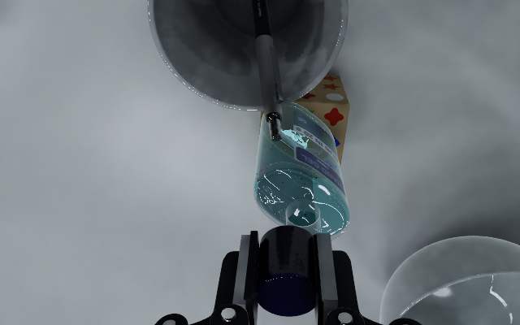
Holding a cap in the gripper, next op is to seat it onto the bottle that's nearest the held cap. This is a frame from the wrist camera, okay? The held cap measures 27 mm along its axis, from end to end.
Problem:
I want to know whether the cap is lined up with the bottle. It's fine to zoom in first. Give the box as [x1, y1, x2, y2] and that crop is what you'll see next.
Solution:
[200, 150, 370, 320]
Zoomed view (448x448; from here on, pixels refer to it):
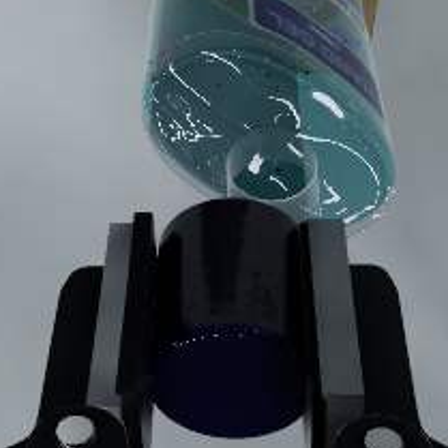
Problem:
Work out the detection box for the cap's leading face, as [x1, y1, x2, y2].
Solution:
[158, 196, 308, 303]
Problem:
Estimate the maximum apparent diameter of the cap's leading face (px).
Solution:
151 px
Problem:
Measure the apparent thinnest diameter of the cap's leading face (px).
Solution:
107 px
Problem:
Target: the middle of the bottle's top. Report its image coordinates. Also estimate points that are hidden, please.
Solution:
[270, 164]
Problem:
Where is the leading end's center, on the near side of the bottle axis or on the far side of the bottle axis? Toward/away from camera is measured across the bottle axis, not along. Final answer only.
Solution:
far side
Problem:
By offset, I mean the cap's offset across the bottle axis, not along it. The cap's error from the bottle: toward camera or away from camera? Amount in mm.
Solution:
Away from camera, 3.3 mm.
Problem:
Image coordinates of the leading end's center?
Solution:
[233, 252]
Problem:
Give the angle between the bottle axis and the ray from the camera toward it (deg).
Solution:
35°
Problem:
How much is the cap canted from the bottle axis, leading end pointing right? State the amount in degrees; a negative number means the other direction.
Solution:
1
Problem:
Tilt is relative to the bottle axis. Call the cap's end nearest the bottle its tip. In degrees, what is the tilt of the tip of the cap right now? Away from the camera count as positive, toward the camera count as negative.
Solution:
-6°
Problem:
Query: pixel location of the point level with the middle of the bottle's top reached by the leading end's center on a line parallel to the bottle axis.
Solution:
[233, 181]
